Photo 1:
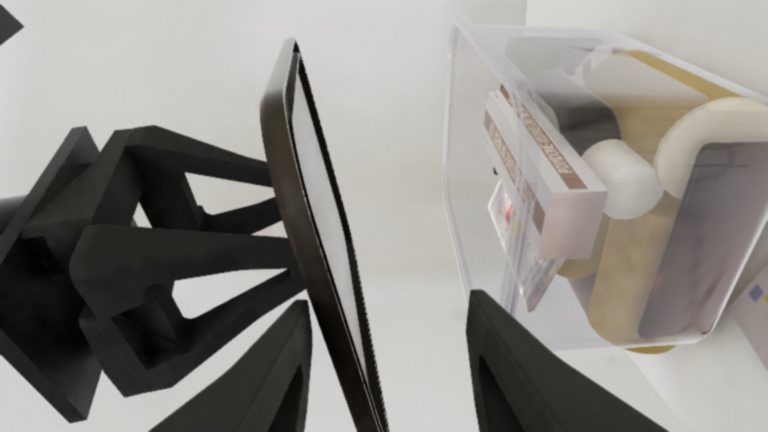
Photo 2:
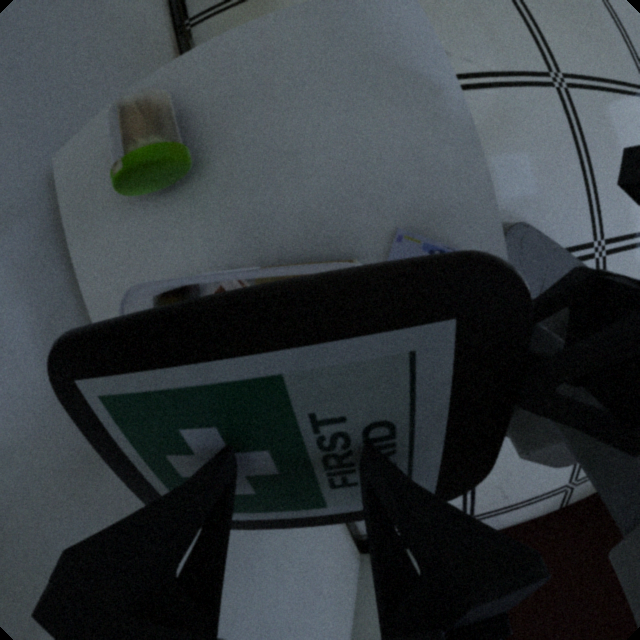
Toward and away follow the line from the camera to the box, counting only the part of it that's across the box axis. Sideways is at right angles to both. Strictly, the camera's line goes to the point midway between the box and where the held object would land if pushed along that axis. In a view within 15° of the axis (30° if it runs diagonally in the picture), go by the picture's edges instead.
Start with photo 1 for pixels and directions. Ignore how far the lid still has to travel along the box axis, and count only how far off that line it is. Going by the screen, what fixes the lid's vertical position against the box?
Bring it higher

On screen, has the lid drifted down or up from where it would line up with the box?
Down

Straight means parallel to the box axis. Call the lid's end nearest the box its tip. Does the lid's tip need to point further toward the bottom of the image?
Yes

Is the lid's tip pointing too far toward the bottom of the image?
No

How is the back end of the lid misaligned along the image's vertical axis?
Tilted down

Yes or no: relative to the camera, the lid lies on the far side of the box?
No

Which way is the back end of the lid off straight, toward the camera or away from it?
Toward the camera, by 4°.

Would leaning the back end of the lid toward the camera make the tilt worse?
Yes
